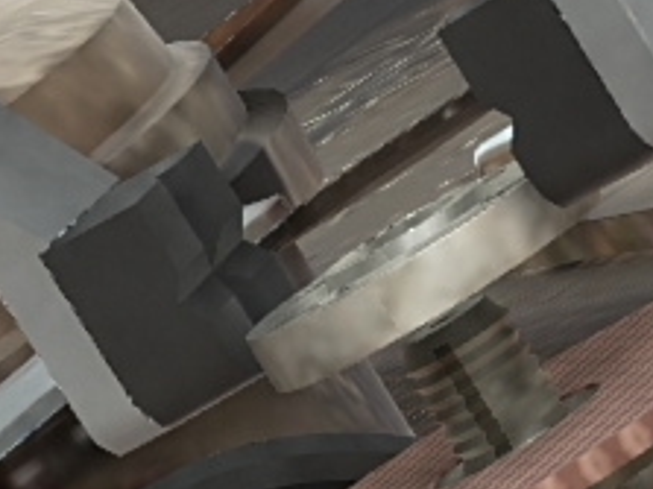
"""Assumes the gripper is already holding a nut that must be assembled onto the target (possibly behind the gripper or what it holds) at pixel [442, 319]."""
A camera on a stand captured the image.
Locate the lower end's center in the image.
(439, 293)

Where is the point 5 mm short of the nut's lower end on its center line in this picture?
(406, 239)

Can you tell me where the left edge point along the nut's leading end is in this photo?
(277, 392)

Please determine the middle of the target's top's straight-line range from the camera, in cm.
54.5 cm

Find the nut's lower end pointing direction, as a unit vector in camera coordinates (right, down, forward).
[0.53, 0.85, 0.08]

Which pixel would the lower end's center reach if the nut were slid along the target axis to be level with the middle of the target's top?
(450, 310)

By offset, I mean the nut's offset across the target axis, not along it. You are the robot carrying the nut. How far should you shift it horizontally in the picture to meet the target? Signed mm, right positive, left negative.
-1 mm

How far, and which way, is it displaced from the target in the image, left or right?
1 mm right
